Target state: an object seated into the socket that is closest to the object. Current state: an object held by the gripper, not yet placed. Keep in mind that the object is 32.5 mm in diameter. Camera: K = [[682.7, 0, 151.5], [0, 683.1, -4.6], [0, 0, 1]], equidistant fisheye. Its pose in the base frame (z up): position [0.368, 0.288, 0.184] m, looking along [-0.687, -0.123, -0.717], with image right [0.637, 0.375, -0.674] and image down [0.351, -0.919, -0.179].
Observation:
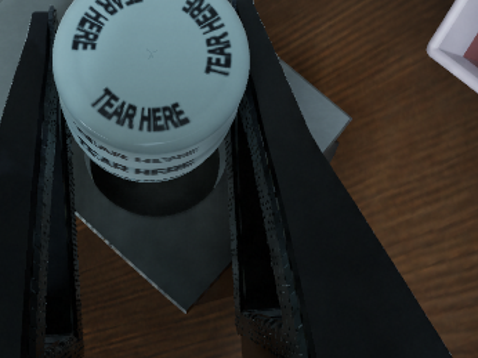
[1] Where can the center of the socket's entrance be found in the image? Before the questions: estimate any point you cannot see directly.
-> [156, 144]

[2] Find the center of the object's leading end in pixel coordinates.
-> [148, 104]

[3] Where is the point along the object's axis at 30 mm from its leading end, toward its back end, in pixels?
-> [151, 58]

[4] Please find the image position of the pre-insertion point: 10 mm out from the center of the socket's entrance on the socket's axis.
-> [156, 135]

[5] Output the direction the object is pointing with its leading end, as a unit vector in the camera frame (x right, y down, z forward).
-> [-0.02, 0.39, 0.92]

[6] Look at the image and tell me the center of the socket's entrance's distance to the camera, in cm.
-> 16.1 cm

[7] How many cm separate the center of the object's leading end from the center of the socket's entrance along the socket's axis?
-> Unclear from nearly end-on: roughly 2.10 to 3.80 cm. A look from the side would help.

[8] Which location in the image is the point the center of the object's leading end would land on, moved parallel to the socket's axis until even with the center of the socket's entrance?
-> [148, 132]

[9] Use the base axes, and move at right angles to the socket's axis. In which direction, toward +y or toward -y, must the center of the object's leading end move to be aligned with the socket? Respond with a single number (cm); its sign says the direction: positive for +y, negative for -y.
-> -0.16

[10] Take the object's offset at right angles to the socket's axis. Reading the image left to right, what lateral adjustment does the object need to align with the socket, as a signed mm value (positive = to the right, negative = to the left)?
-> +1.9 mm

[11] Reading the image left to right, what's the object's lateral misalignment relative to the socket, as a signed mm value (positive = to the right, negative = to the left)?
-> -1.9 mm

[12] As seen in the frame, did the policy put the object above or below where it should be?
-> Above

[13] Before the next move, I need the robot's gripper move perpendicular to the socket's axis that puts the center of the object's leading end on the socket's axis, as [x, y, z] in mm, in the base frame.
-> [2.9, -1.6, -0.9]

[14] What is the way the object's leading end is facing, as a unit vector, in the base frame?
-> [-0.51, -0.48, -0.72]

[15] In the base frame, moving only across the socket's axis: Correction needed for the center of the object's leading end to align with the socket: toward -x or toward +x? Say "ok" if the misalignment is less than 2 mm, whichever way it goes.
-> +x

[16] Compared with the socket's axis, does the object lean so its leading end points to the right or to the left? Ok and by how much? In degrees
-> left, 1°

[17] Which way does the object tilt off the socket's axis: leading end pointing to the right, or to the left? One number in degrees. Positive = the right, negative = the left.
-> -1

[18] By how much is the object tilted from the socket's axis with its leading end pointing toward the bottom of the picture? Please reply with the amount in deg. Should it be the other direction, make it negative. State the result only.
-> -1

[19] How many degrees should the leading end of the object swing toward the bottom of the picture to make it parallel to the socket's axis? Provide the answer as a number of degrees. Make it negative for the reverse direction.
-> 1
